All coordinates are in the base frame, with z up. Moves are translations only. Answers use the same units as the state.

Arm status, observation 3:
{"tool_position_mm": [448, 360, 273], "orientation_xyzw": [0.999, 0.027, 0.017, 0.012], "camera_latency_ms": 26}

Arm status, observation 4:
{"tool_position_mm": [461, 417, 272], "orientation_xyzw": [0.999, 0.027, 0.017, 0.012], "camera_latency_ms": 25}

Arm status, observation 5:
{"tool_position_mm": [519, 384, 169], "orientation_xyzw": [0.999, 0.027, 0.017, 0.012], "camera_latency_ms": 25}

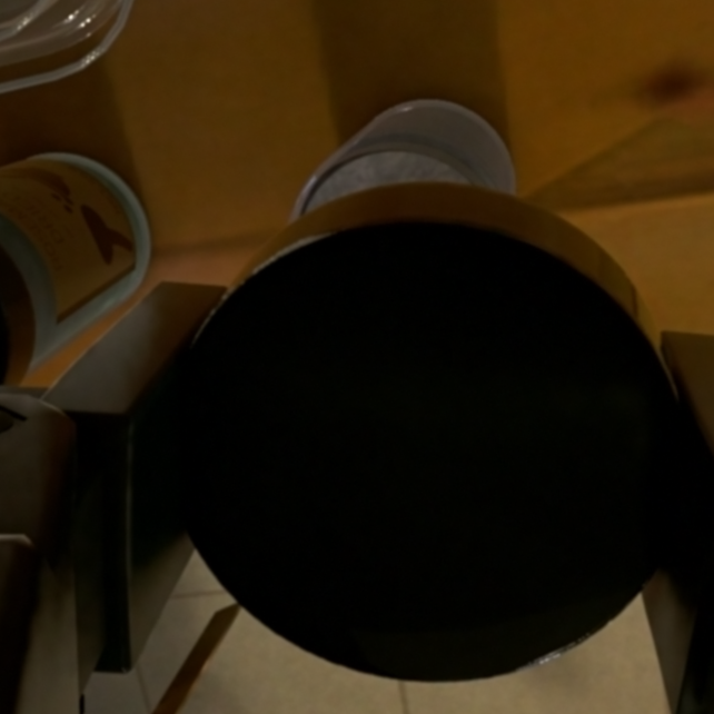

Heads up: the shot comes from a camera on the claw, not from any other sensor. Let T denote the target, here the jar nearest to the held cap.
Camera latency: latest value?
25 ms
